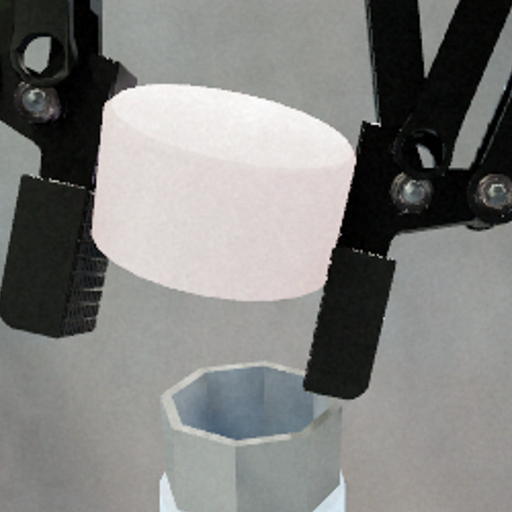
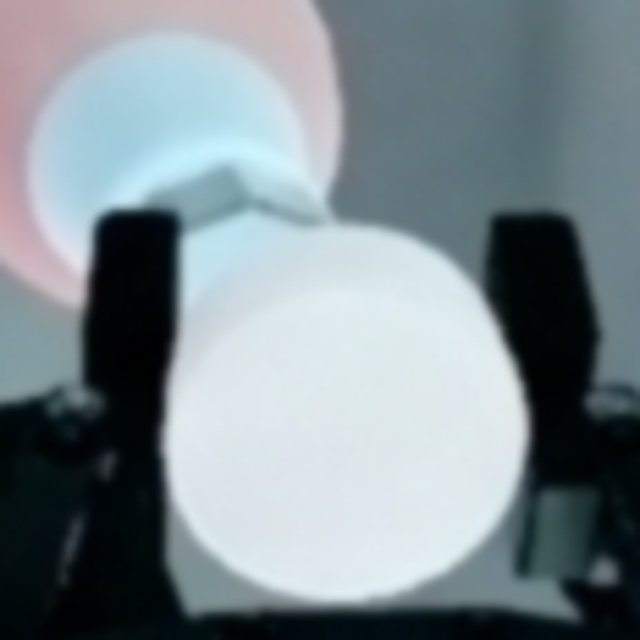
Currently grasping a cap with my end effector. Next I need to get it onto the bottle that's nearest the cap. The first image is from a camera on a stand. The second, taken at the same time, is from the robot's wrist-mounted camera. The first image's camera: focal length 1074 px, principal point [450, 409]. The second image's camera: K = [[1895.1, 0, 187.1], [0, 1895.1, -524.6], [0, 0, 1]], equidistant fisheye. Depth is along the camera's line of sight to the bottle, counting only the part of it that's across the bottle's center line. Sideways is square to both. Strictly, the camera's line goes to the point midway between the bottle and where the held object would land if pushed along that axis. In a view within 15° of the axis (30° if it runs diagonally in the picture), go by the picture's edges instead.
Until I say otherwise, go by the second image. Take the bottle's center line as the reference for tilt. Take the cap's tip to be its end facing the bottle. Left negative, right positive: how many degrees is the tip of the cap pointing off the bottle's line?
8.6°
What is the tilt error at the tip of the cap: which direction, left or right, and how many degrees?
Right, 8.6°
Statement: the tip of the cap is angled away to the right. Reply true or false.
true
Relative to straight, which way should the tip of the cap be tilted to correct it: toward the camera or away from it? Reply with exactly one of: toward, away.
toward
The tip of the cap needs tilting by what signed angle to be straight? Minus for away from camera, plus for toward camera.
+5.7°
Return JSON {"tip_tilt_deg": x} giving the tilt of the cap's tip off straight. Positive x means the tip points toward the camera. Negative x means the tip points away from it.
{"tip_tilt_deg": -5.7}
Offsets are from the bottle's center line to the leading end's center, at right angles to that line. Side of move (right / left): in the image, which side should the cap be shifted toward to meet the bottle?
Left
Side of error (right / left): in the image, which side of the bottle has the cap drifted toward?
Right
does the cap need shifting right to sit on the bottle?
no
